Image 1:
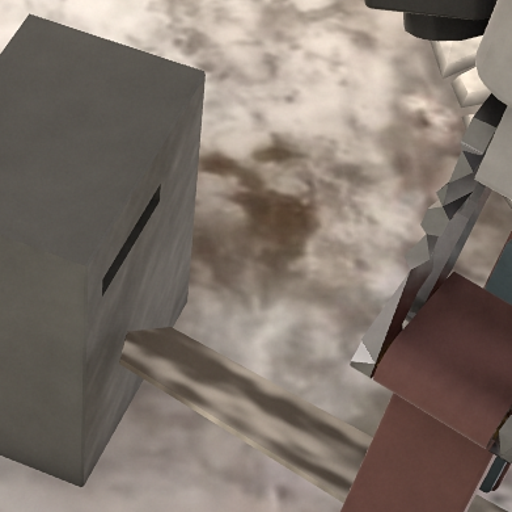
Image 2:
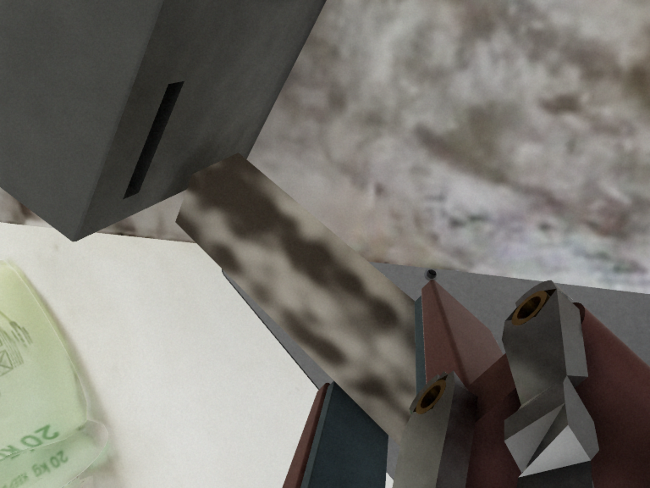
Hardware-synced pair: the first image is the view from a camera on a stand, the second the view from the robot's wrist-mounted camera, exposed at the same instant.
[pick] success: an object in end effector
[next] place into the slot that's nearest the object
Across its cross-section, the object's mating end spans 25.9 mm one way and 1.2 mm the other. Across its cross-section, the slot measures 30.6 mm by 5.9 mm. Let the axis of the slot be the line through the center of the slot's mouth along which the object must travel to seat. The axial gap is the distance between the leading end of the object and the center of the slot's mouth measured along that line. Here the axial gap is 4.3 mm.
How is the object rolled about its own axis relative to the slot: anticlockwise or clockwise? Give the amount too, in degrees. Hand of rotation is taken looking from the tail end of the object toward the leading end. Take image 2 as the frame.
27 degrees clockwise

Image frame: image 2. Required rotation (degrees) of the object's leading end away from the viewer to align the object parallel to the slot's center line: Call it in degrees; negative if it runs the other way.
7

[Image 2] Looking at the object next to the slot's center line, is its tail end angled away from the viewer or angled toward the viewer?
away

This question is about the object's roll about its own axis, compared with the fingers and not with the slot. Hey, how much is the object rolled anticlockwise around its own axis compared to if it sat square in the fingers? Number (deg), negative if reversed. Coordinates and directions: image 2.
-15

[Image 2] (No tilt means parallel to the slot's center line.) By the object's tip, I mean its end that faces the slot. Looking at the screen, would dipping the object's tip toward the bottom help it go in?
Yes

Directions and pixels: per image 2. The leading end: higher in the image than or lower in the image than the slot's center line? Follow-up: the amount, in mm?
1 mm lower

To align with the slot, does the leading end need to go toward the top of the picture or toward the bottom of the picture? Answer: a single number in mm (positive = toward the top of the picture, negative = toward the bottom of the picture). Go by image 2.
1

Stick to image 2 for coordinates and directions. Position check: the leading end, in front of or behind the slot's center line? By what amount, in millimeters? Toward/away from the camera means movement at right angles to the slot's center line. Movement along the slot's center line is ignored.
21 mm behind

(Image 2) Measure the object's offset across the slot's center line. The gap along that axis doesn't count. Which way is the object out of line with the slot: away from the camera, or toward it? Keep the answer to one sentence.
It is out of line away from the camera.
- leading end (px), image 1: (126, 333)
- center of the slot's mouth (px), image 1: (131, 239)
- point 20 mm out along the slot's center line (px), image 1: (217, 269)
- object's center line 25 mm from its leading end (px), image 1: (223, 390)
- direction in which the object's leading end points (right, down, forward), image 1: [-0.82, -0.46, 0.33]
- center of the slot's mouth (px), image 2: (152, 142)
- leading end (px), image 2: (192, 174)
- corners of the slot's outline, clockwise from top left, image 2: (168, 84), (184, 81), (138, 192), (122, 199)
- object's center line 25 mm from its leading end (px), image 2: (264, 240)
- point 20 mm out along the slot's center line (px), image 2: (223, 193)
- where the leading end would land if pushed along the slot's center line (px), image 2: (179, 164)
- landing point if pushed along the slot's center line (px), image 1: (108, 327)
